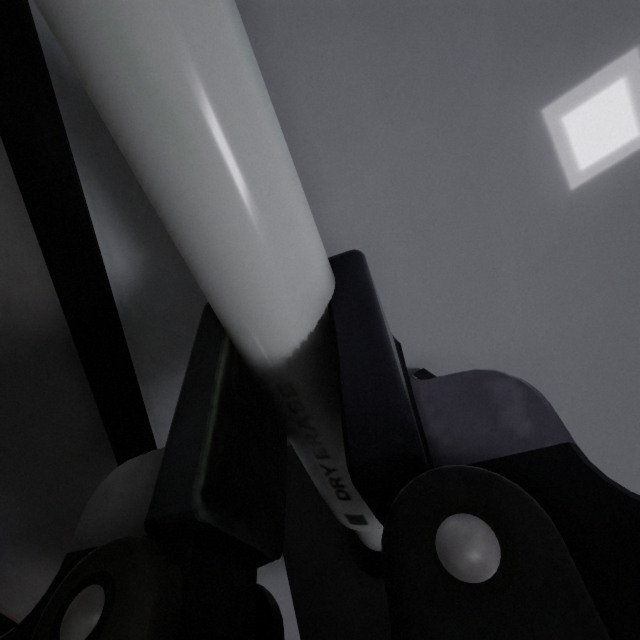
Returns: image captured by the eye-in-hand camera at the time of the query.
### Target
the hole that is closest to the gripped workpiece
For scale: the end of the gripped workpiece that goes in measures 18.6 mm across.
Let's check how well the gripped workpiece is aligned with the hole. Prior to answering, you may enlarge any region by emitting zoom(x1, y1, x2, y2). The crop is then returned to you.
zoom(220, 270, 590, 640)
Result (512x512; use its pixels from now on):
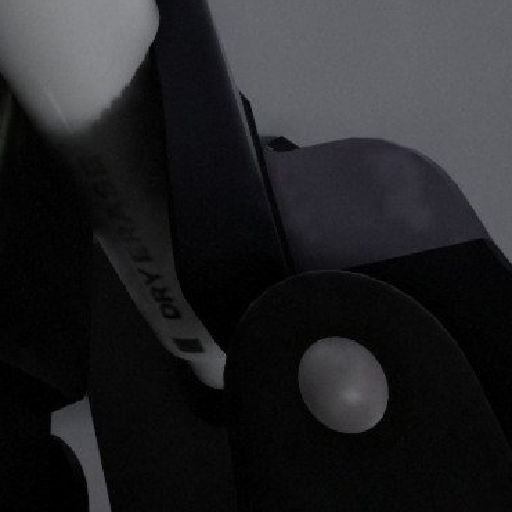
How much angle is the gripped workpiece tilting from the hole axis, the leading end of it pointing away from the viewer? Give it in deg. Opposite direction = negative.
8
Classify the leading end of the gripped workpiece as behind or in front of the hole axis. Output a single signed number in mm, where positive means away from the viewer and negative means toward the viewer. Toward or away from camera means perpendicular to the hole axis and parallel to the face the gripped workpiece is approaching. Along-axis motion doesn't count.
1.5
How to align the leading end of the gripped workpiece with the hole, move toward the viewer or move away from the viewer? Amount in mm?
toward, 1.5 mm
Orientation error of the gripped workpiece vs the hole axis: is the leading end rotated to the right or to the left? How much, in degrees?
left, 1°
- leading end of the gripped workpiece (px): (225, 351)
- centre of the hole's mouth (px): (232, 362)
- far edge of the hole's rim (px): (209, 318)
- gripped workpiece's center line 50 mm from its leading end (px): (125, 137)
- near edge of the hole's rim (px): (261, 418)
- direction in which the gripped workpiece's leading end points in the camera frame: [0.34, 0.81, 0.47]
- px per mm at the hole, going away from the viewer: 5.4
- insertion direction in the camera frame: [0.40, 0.85, 0.34]
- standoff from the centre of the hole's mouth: 1.3 mm
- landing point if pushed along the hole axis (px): (228, 355)
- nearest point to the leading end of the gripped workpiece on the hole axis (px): (229, 357)
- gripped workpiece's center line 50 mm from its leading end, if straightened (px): (105, 118)
